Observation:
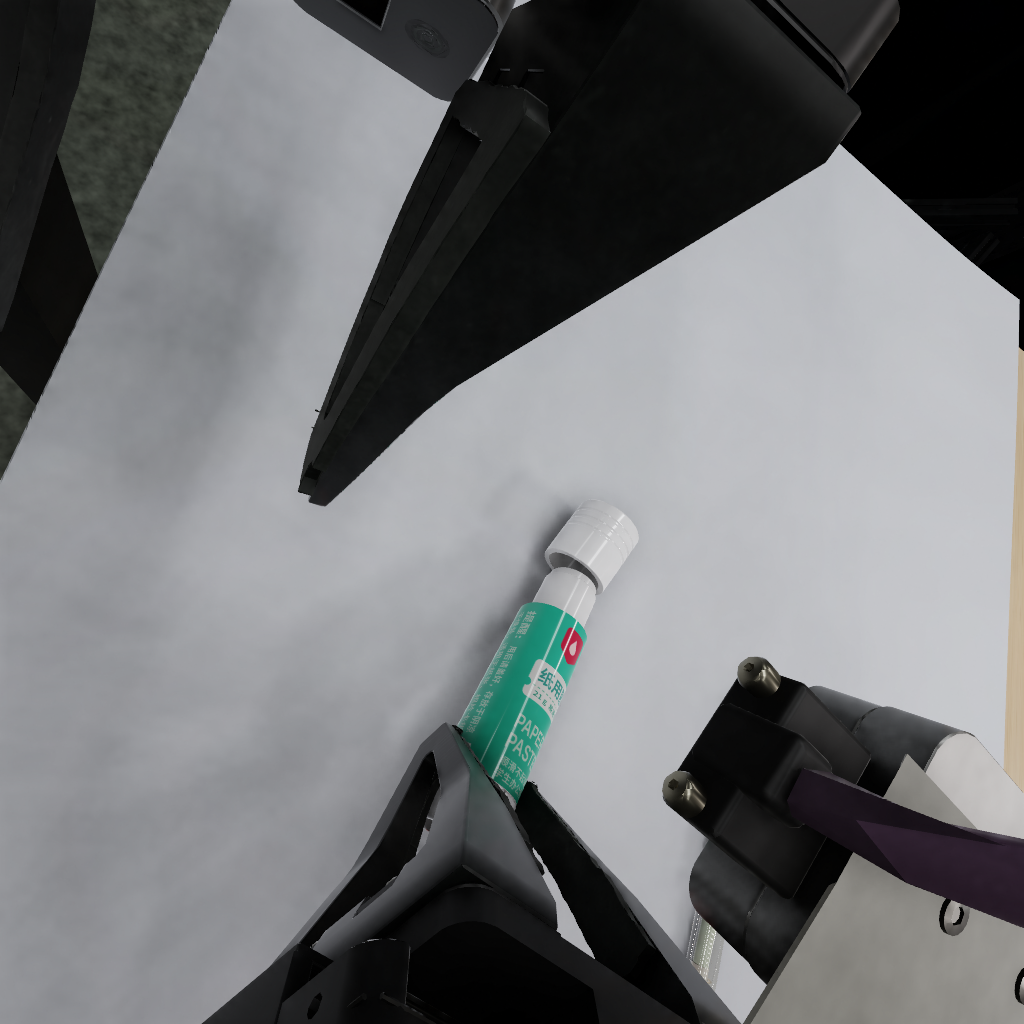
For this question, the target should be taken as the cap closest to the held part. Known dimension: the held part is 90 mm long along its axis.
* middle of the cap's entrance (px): (573, 572)
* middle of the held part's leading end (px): (572, 583)
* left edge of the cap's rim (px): (549, 555)
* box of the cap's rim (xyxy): [549, 552, 598, 591]
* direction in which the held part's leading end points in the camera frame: [0.42, -0.67, 0.61]
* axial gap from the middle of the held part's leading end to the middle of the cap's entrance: 0.3 cm
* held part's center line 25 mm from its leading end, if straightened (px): (532, 639)
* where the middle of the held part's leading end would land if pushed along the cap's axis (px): (578, 576)
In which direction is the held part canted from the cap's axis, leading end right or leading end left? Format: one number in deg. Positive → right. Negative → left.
-8
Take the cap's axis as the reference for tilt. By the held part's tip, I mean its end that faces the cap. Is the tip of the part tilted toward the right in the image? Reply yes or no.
no
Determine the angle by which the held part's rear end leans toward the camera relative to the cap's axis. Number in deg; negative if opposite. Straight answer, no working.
13
